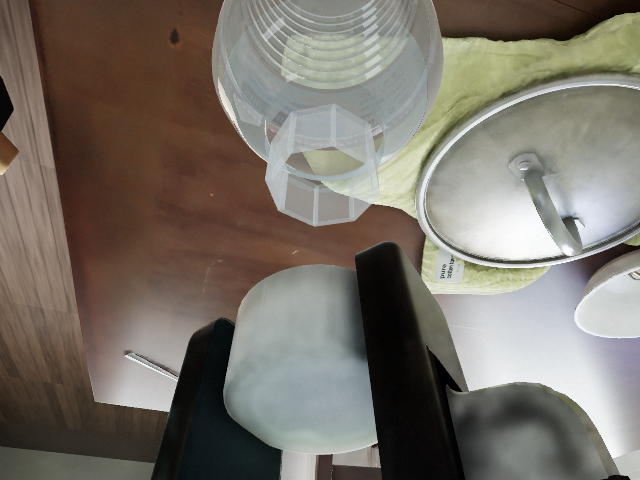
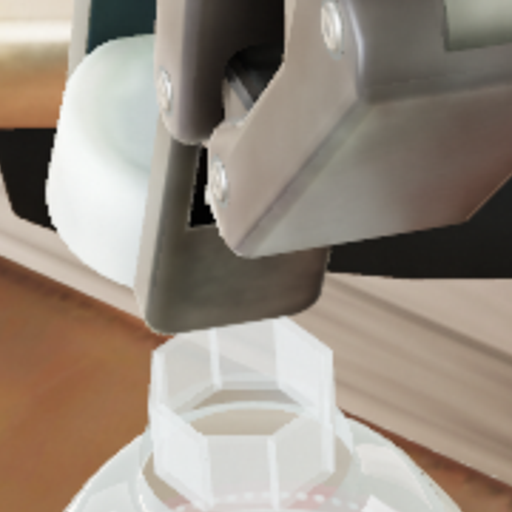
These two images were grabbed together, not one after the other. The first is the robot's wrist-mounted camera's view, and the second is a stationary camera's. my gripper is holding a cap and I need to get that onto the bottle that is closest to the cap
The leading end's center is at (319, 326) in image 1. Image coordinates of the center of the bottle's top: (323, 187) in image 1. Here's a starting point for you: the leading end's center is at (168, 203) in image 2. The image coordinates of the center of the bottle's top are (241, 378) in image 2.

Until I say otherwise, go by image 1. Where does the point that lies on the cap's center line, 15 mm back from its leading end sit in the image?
(318, 399)
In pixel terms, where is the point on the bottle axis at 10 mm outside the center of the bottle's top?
(322, 221)
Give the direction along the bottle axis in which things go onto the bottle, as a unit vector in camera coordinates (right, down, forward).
[0.03, -0.75, 0.66]
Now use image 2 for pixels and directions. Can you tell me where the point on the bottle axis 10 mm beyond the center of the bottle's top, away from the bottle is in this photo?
(237, 322)
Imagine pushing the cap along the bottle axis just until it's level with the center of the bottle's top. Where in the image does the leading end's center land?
(183, 368)
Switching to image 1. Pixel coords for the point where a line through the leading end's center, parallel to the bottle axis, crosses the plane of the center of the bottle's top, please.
(322, 212)
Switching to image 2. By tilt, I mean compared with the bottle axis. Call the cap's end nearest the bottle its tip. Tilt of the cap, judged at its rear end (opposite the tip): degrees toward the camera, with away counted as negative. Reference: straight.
5°
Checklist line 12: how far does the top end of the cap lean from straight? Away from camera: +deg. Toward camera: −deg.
-5°
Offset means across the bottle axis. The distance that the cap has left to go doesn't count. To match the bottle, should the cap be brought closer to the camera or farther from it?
Closer
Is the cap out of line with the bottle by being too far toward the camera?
No
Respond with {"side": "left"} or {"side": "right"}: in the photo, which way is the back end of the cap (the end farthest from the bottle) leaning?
{"side": "right"}
